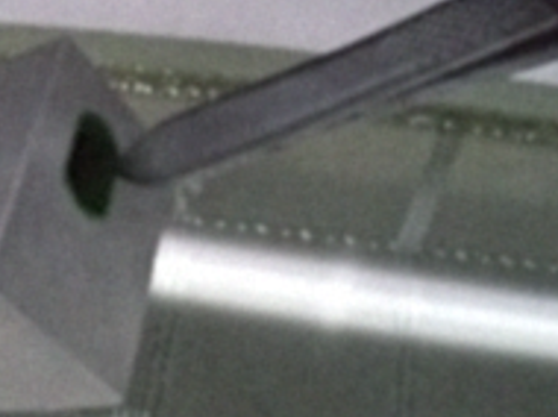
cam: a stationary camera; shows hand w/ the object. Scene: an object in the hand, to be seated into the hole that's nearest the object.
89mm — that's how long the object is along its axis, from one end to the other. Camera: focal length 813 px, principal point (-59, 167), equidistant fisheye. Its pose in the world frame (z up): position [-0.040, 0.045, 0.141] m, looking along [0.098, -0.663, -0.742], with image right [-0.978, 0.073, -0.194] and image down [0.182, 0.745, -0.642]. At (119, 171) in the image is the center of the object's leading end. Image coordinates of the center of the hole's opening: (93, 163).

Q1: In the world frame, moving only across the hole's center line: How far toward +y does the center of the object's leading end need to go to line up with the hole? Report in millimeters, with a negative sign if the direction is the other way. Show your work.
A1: Move toward the bottom of the picture ≈ -1.5 mm, along [-0.09, 0.77, -0.63]
Move away from the viewer ≈ -2.2 mm, along [-0.62, -0.54, -0.57]
y: -1.5 × 0.77 + -2.2 × -0.54 = 0.0 mm
Answer: 0.0
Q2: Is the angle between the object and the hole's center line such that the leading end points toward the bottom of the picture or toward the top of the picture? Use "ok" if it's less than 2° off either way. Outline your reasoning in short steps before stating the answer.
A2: Leading end at (119, 171)
30 mm back along its center line: (392, 68)
If it were straight, that would be at (403, 88)
The difference has a component of 22.7 px toward the top of the picture
At about 12.16 px/mm, that's 22.7 / 12.16 = 1.9 mm
Its rear end leans asin(1.9 / 30) = 4° that way, so its leading end points toward the bottom of the picture
Answer: down
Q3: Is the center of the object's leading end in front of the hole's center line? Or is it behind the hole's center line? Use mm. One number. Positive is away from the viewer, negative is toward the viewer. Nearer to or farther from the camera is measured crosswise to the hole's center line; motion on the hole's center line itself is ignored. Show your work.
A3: Leading end at (119, 171), hole at (93, 163)
Gap along the axis ≈ 1.3 mm
Pushed straight in, it lands at (109, 174)
Its miss has a component of 11.9 px away from the viewer
Scale that way ≈ 5.41 px/mm
Offset = 11.9 / 5.41 = 2.2 mm
Answer: 2.2
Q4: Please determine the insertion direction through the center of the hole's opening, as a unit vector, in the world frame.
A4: [0.78, -0.34, -0.53]
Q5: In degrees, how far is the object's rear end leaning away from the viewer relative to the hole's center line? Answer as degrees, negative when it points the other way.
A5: -3
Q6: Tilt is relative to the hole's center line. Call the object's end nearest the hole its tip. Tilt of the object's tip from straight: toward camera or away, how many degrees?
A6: Away, 3°
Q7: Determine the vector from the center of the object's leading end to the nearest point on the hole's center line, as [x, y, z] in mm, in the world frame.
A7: [1.5, 0.1, 2.2]
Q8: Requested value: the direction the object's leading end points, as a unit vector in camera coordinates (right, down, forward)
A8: [-0.63, 0.28, 0.73]
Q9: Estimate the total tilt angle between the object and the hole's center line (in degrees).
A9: 5°
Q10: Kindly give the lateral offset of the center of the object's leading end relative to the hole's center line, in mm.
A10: 2.6 mm
